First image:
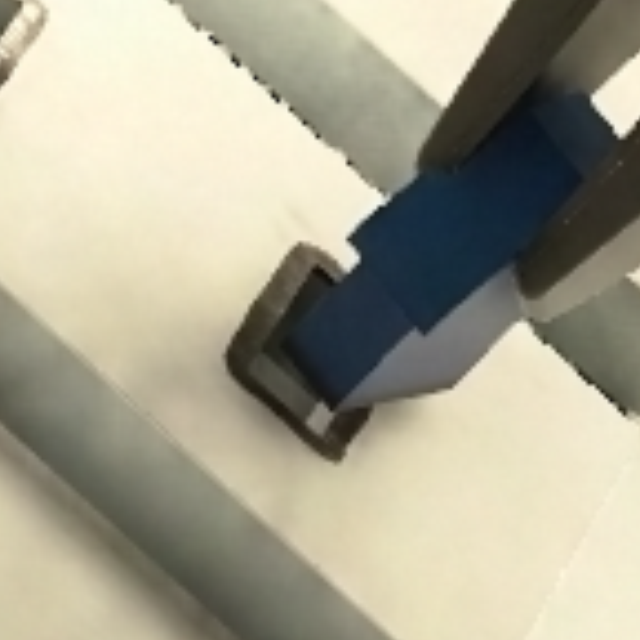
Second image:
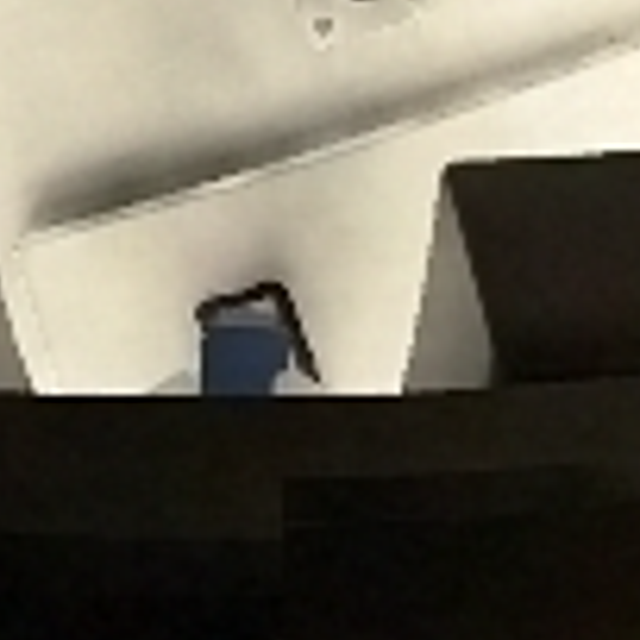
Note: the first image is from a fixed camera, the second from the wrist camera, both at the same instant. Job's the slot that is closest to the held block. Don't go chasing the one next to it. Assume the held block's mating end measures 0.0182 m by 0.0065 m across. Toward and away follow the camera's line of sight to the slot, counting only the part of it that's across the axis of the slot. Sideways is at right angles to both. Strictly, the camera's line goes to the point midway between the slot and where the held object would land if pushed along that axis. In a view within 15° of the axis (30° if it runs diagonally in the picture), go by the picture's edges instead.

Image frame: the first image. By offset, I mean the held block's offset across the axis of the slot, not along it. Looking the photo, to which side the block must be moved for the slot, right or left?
Left
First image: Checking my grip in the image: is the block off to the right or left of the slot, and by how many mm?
Right, 3.3 mm
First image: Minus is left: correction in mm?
-3.3 mm
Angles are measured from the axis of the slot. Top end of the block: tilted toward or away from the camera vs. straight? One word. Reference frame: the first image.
away
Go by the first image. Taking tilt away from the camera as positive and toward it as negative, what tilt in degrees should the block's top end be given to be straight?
-4°
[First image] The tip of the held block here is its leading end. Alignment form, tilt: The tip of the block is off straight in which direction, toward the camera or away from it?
The tip is off straight by 4° toward the camera.
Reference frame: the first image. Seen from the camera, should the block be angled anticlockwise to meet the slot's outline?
Yes
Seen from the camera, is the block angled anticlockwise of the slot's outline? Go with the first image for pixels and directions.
No
